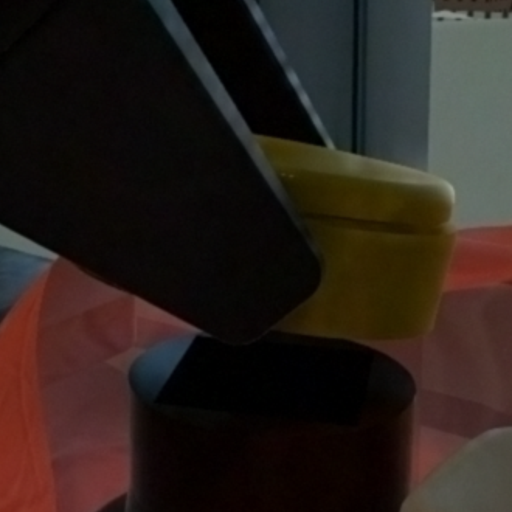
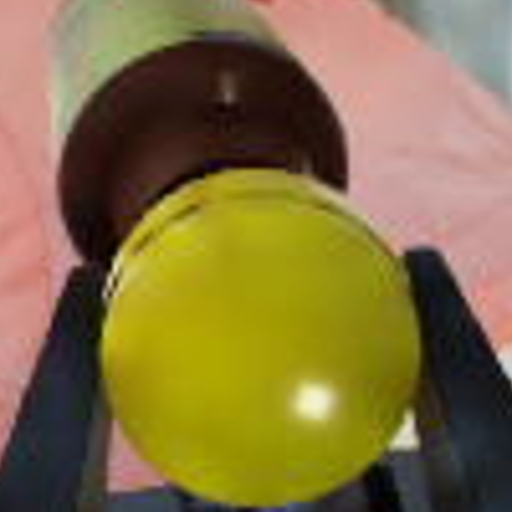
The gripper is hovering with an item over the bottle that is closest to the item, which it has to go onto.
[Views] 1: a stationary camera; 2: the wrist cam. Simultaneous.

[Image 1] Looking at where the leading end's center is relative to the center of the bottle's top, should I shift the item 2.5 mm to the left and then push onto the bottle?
No. That move goes the wrong way. Swing the item's rear end 10 degrees to the left and 7 degrees toward the viewer, pivoting on its leading end. Move the item 2.5 mm to the right. Then push it straight on.
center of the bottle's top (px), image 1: (268, 375)
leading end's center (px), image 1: (246, 283)
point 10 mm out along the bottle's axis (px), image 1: (269, 289)
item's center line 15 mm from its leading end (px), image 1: (271, 149)
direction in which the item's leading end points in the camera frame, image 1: [-0.16, 0.98, 0.13]
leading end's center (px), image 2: (255, 312)
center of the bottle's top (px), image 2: (236, 257)
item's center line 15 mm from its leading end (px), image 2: (262, 364)
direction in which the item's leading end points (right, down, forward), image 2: [-0.01, -0.16, 0.99]
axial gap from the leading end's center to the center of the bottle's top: 10.5 mm
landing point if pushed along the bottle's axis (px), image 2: (239, 273)
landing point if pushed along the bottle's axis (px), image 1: (245, 374)
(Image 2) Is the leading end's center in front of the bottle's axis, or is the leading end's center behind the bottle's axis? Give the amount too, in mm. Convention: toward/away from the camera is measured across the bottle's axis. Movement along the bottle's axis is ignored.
behind, 2.5 mm
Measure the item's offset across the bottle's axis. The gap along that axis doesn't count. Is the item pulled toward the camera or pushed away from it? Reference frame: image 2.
pushed
